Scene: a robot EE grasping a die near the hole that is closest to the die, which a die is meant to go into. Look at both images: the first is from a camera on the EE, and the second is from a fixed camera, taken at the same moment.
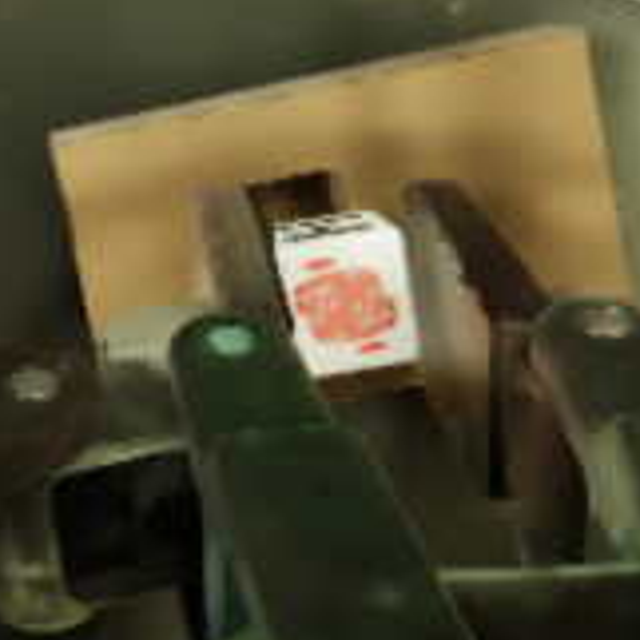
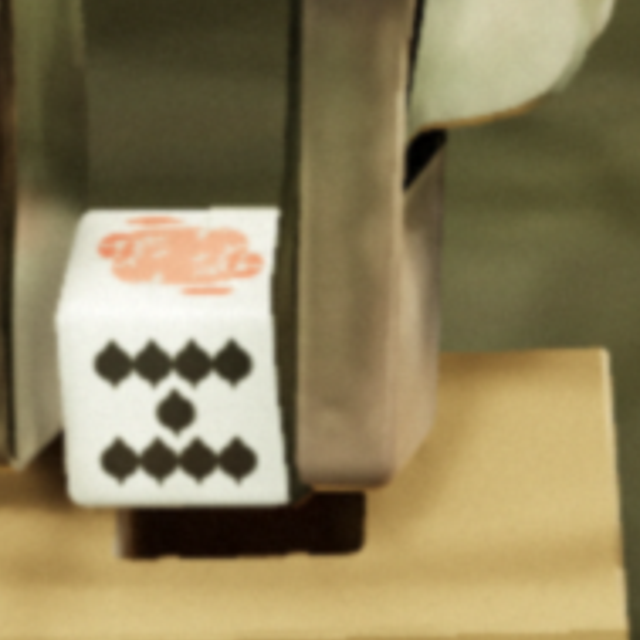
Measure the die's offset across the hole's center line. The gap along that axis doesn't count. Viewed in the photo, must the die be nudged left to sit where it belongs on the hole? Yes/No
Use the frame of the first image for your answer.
Yes
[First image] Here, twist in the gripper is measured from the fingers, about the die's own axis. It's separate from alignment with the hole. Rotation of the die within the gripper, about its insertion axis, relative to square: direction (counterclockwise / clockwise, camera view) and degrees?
counterclockwise, 8.4°
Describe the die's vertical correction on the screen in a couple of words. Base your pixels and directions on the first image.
Move it up
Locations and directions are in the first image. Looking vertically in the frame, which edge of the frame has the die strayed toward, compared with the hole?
The bottom edge
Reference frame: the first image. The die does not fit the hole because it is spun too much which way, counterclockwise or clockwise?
clockwise
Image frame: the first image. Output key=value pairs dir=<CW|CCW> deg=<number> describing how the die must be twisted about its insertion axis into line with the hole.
dir=CCW deg=2.5
